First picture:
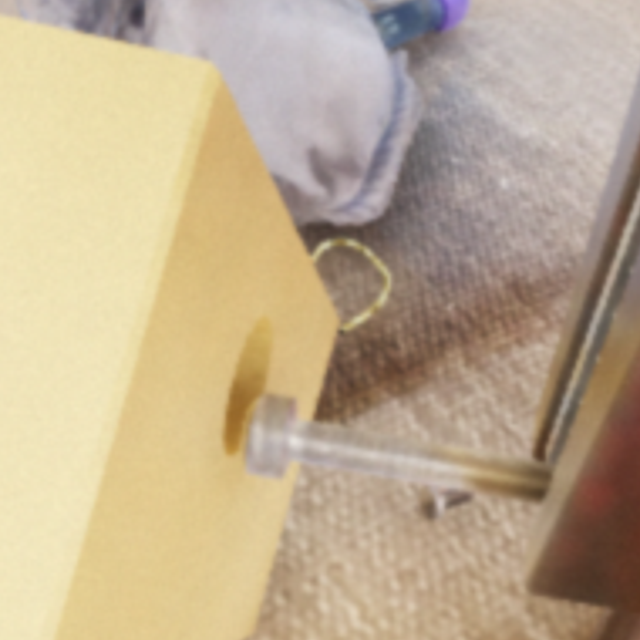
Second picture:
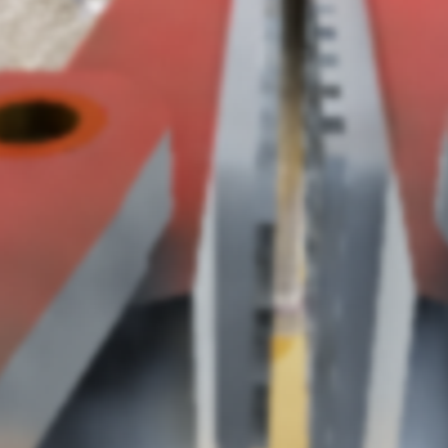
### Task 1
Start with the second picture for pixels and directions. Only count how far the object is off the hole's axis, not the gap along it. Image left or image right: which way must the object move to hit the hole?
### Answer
Image left
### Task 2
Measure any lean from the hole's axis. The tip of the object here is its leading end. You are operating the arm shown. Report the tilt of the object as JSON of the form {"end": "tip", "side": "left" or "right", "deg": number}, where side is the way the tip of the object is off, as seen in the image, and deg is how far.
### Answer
{"end": "tip", "side": "right", "deg": 6}
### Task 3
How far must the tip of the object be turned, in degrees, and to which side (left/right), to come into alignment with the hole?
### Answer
6 degrees, left
